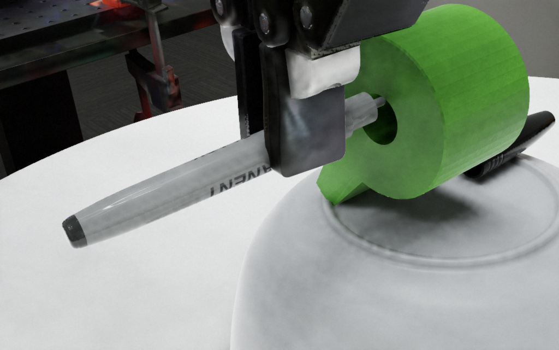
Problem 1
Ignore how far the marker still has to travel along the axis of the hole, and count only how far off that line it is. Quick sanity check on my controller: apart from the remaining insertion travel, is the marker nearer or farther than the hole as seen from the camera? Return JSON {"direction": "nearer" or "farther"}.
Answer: {"direction": "nearer"}
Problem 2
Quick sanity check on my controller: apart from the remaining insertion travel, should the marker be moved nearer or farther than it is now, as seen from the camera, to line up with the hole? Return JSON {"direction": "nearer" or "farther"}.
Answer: {"direction": "farther"}
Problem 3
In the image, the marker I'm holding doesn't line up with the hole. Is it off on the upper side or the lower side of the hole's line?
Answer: upper
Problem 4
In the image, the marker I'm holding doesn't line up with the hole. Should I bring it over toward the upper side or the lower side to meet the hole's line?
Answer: lower
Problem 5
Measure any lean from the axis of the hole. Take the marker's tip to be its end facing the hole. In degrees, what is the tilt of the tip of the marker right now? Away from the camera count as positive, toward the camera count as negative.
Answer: -8°
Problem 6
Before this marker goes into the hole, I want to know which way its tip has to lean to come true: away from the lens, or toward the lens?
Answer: Away from the lens
